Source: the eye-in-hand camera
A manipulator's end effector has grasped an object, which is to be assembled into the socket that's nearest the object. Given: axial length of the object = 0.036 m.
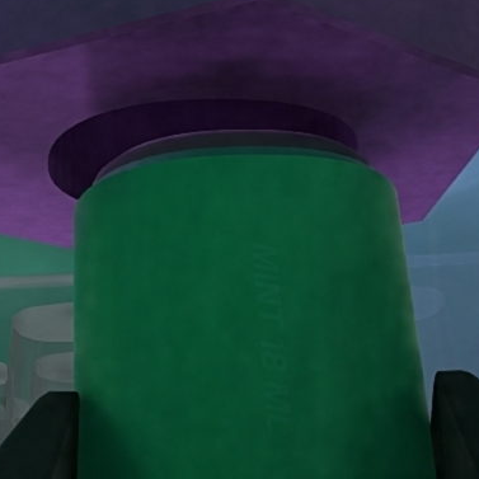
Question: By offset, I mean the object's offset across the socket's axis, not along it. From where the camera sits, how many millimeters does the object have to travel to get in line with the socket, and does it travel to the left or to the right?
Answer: 3 mm, to the left

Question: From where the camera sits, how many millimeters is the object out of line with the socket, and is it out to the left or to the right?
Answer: 3 mm, to the right

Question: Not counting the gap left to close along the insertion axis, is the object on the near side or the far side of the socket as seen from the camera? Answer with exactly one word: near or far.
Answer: near

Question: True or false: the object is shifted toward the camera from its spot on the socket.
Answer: True
